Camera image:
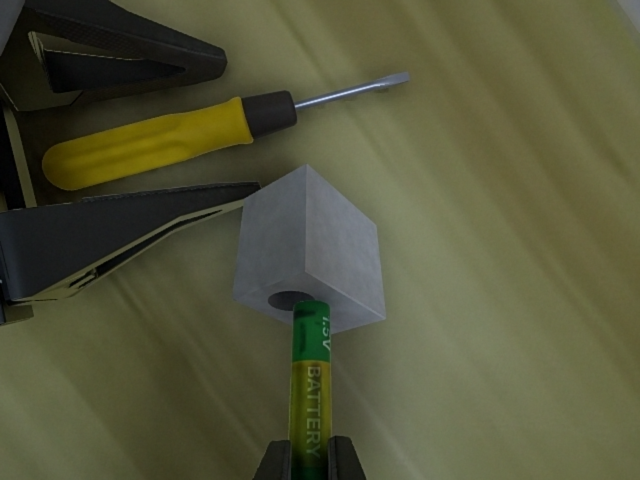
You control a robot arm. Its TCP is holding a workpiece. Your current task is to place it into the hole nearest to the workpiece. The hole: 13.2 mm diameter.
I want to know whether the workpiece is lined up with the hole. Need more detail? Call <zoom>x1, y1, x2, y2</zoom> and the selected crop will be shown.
<zoom>190, 260, 410, 480</zoom>
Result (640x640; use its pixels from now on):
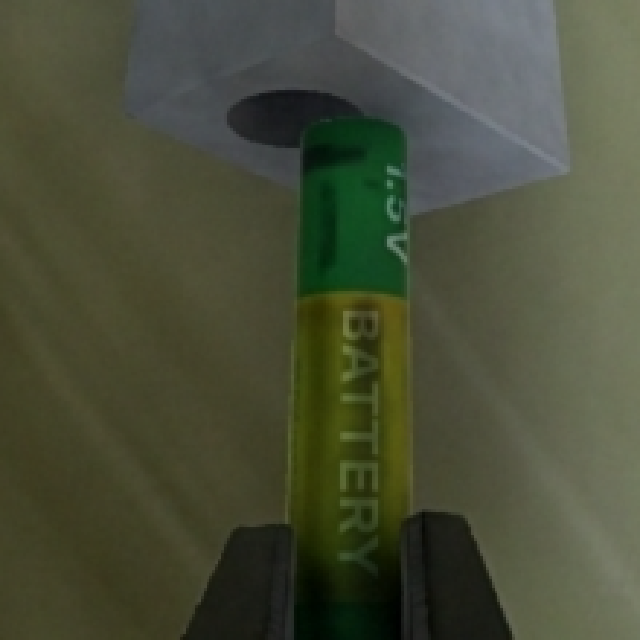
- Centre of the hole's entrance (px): (295, 120)
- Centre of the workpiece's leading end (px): (354, 133)
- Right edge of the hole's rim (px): (365, 121)
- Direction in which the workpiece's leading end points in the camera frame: [0.00, -0.87, 0.49]
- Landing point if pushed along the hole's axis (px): (354, 127)
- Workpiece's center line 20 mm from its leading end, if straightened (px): (353, 346)
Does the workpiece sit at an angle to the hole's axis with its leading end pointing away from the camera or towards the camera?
Towards
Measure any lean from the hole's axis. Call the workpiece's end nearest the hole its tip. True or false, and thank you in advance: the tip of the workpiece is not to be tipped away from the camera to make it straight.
False
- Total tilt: 4°
